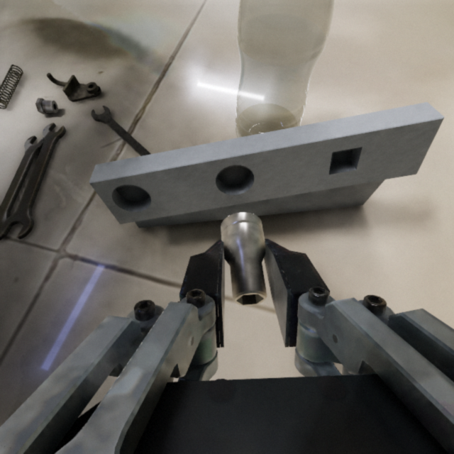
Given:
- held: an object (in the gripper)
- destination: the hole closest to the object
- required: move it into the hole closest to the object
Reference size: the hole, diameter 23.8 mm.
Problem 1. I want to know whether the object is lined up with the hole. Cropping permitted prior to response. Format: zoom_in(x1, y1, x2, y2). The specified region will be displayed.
zoom_in(160, 130, 410, 380)
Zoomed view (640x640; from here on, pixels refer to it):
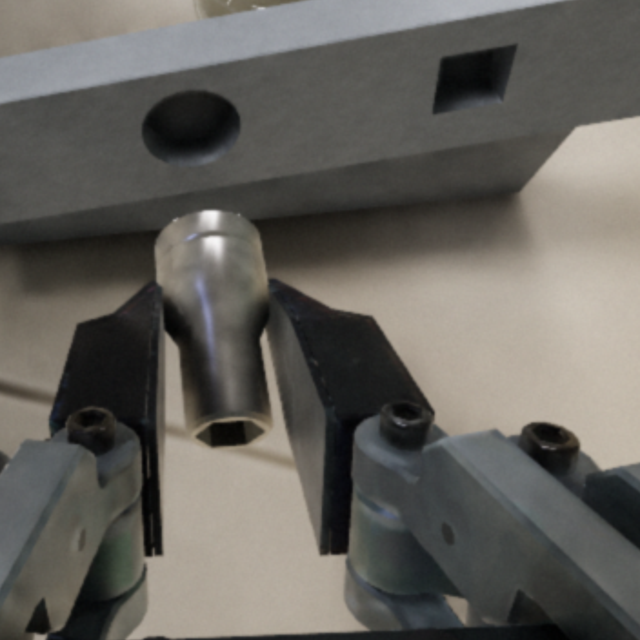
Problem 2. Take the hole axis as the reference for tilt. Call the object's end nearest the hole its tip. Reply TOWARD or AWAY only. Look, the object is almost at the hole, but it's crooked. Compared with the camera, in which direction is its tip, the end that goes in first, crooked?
TOWARD
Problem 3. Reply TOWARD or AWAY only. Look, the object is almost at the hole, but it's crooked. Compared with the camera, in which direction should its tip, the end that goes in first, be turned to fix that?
AWAY
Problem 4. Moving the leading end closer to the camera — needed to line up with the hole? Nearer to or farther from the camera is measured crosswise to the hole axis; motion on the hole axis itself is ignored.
No
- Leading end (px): [206, 237]
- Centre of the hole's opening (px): [191, 130]
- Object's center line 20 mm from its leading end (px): [216, 321]
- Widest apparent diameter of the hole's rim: 100 px
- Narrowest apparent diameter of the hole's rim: 76 px
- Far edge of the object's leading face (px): [210, 266]
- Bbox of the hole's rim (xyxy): [141, 90, 240, 166]
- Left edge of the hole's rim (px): [142, 137]
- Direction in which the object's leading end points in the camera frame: [-0.06, -0.79, 0.61]
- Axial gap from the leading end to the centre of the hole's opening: 37 mm
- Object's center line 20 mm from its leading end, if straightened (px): [218, 319]
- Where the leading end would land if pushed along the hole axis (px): [189, 119]
